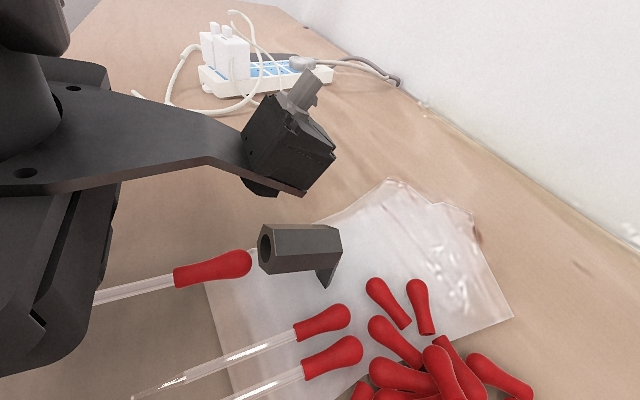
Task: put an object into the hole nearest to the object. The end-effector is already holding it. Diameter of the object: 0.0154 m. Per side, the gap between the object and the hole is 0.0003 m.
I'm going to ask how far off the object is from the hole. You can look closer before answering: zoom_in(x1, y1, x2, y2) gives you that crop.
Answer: zoom_in(100, 180, 280, 360)
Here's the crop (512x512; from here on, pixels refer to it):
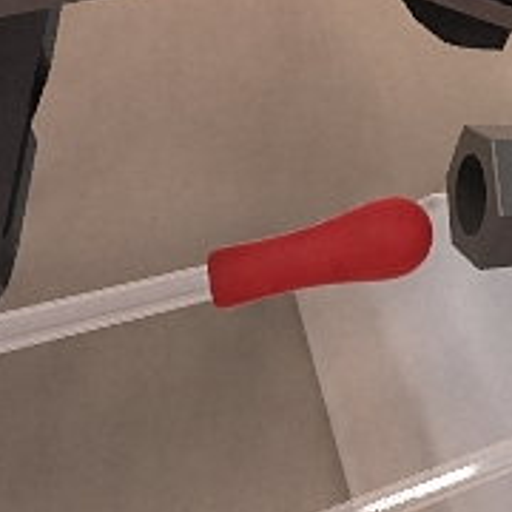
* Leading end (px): [432, 227]
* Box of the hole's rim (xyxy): [455, 153, 486, 236]
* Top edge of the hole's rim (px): [469, 153]
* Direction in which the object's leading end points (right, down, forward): [0.91, -0.16, 0.38]
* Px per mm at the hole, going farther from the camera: 1.9
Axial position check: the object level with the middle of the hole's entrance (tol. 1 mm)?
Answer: No
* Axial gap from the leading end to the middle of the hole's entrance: 6.5 mm
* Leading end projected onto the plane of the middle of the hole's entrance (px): [464, 224]
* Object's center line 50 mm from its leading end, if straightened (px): [117, 249]
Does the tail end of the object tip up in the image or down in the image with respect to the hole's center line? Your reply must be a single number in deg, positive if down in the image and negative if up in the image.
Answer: 10
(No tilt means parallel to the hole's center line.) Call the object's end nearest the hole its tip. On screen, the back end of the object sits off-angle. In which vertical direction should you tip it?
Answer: Up
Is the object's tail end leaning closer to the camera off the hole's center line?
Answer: No
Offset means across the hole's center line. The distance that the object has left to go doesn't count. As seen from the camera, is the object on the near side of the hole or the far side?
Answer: far
